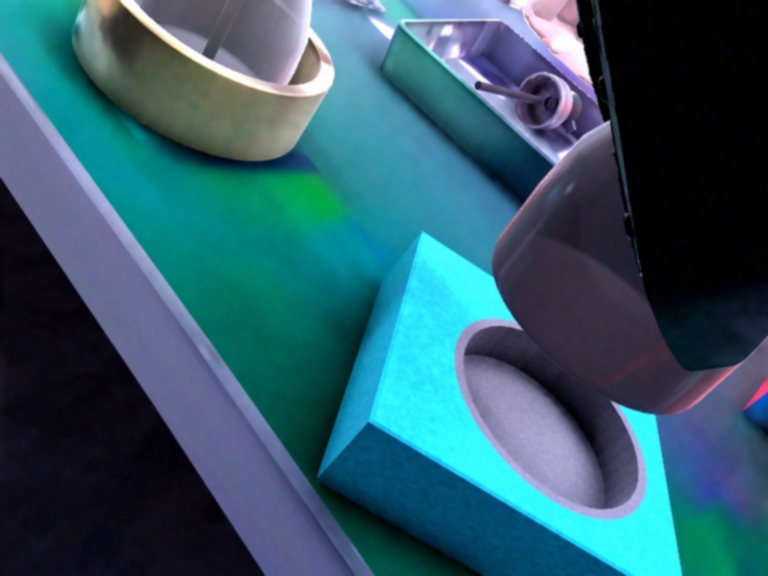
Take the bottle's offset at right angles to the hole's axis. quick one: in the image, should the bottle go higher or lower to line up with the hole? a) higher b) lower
b
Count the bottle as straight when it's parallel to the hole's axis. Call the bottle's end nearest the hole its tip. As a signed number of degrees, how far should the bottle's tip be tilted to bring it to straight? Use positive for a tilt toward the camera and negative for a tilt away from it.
+2°
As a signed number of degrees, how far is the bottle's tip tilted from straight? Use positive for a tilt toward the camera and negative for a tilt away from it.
-2°
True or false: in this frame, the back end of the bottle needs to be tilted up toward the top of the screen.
False
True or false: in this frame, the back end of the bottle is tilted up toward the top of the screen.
True
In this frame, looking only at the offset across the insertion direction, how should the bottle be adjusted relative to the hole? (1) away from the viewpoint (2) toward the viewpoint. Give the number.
1
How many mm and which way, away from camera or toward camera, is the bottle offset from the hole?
18.5 mm toward the camera.
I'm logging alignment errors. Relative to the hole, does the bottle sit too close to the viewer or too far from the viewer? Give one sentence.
It sits too close to the viewer.
